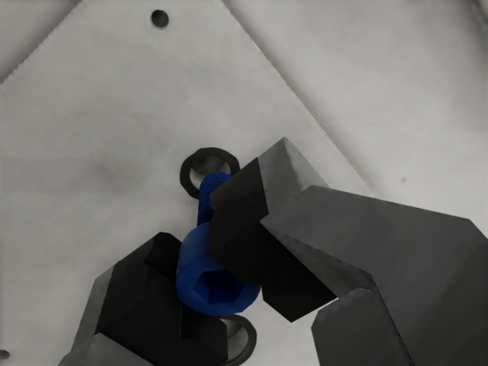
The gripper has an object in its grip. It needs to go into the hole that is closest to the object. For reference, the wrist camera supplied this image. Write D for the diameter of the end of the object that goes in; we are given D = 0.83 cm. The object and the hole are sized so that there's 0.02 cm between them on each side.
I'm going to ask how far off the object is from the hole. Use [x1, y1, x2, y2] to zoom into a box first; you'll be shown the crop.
[150, 140, 300, 290]
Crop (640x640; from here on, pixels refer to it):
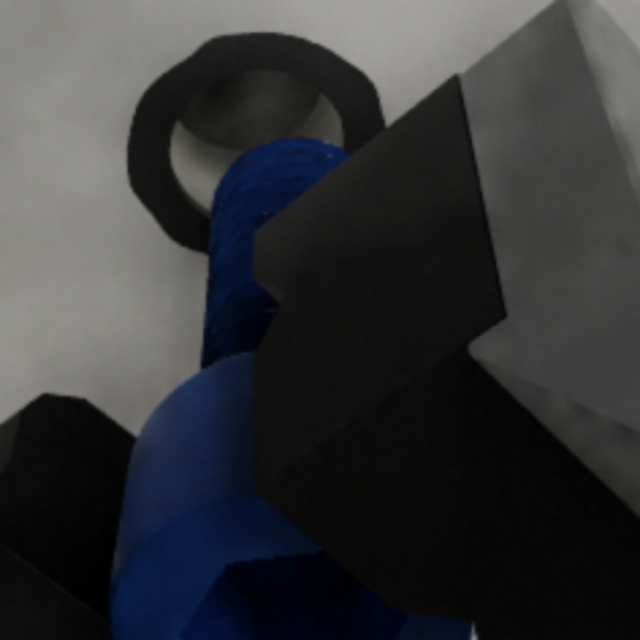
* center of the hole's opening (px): (258, 151)
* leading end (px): (296, 206)
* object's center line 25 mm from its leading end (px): (287, 557)
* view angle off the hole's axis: 25°
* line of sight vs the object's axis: 31°
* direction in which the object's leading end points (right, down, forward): [-0.04, -0.50, 0.86]
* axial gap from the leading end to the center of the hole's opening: 3 mm
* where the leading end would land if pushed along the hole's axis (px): (290, 177)
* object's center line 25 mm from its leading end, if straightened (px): (366, 510)

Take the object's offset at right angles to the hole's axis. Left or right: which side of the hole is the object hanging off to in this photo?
right

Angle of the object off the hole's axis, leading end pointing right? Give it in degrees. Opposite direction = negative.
7

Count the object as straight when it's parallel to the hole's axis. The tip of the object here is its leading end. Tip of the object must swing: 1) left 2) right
1

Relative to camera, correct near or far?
Near

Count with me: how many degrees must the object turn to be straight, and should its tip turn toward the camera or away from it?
3 degrees, away from the camera.

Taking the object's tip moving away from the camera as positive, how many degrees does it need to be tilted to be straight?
3°
